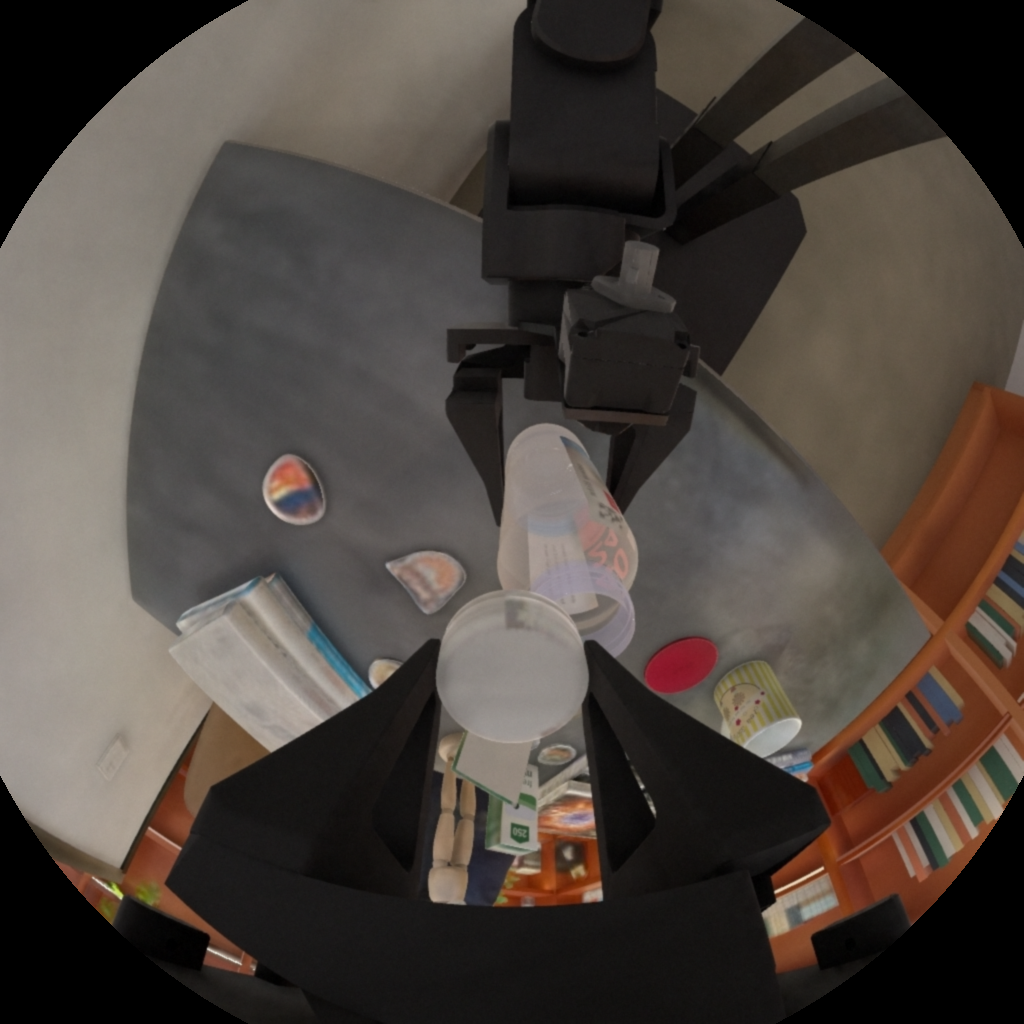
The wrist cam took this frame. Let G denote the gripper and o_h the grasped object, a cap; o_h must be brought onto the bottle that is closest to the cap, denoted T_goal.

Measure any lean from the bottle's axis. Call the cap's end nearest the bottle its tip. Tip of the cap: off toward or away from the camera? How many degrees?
Away, 17°

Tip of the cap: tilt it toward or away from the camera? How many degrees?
Toward, 17°

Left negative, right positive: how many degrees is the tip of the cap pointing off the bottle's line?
-3°

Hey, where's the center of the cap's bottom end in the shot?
[511, 653]

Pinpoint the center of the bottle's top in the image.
[582, 634]

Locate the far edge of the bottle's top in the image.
[582, 671]

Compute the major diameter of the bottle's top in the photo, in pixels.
109 px

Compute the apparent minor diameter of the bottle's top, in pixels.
79 px

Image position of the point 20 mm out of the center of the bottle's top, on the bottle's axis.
[591, 680]

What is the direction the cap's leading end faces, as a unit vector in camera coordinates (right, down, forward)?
[-0.01, -0.11, 0.99]

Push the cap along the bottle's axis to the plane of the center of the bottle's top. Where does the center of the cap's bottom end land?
[512, 636]

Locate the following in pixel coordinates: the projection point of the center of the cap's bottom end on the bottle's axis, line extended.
[585, 651]
